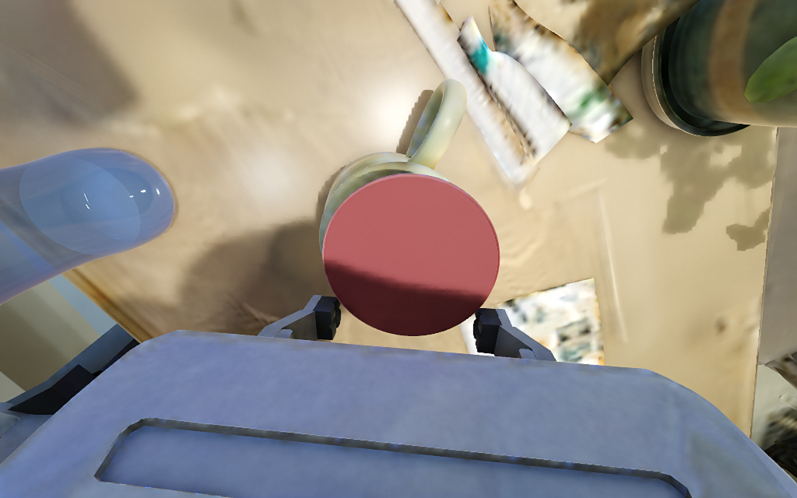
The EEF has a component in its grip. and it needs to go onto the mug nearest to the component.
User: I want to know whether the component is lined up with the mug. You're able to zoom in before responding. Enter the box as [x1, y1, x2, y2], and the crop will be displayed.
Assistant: [270, 40, 590, 360]
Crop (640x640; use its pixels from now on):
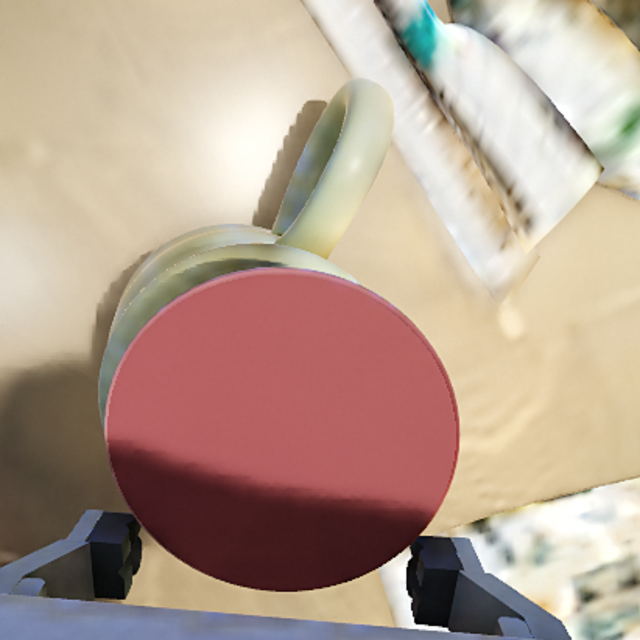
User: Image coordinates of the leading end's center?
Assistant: (278, 443)
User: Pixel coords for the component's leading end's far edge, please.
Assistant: (326, 580)
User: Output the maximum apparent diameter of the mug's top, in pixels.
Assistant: 297 px
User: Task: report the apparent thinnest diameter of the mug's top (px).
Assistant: 271 px
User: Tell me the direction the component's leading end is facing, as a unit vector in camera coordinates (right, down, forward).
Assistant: [0.08, -0.38, 0.92]
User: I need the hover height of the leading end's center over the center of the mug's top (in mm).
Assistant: 35.6 mm
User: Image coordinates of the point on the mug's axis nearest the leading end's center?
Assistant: (275, 458)
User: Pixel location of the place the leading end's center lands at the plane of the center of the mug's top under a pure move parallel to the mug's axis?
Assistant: (260, 396)
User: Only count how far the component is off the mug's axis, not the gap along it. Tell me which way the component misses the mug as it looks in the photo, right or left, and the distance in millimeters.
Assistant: Right, 2.0 millimeters
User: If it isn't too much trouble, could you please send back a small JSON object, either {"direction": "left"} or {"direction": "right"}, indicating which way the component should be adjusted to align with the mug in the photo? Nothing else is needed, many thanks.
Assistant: {"direction": "left"}
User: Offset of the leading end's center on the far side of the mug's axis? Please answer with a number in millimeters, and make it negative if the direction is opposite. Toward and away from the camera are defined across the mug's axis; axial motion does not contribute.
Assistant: -3.8
